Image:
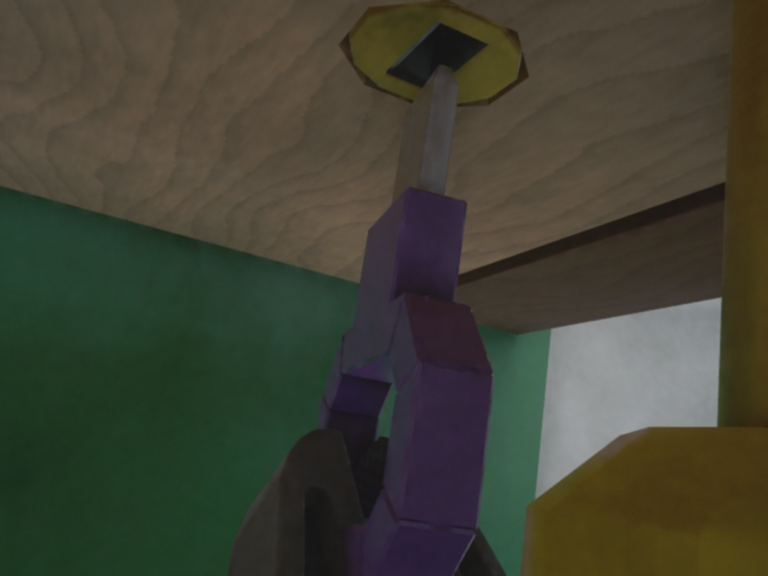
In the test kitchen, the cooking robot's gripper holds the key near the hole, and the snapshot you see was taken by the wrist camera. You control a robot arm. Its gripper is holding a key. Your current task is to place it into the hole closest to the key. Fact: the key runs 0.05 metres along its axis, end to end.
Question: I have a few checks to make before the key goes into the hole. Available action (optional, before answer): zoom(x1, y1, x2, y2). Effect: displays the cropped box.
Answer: zoom(260, 20, 680, 440)
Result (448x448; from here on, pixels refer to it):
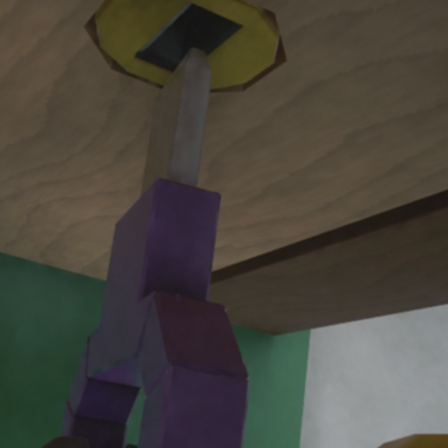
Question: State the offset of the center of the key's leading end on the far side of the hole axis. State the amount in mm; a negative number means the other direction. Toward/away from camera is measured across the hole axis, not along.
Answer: +0.2
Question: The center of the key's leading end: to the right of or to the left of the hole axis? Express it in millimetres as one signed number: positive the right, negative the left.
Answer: +0.4
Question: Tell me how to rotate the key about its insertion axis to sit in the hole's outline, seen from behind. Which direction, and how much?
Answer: Clockwise, 11 degrees
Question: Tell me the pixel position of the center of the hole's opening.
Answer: (185, 42)
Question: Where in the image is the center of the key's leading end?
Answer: (185, 65)
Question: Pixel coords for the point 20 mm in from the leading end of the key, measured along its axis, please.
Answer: (157, 256)
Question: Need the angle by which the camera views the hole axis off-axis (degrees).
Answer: 58
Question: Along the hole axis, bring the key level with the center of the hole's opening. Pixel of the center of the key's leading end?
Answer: (189, 43)
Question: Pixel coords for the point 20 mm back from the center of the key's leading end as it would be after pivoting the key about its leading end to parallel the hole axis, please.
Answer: (154, 257)
